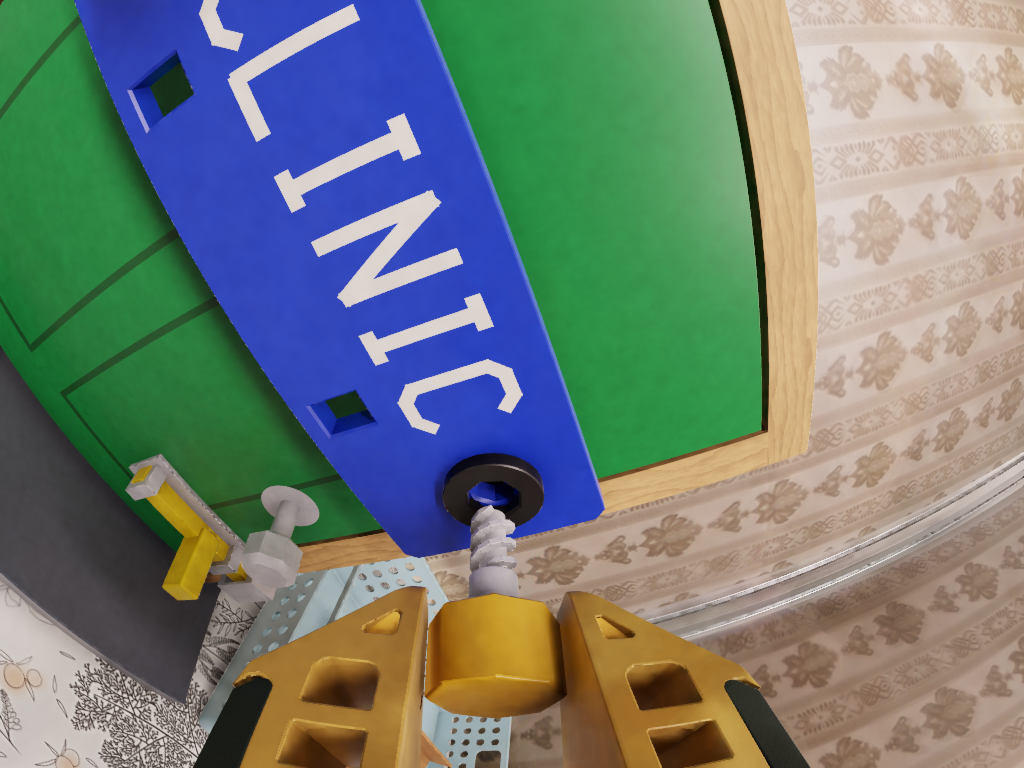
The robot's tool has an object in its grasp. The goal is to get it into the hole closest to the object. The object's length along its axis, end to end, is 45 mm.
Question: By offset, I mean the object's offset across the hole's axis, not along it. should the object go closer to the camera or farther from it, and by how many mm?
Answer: closer to the camera, 2.7 mm
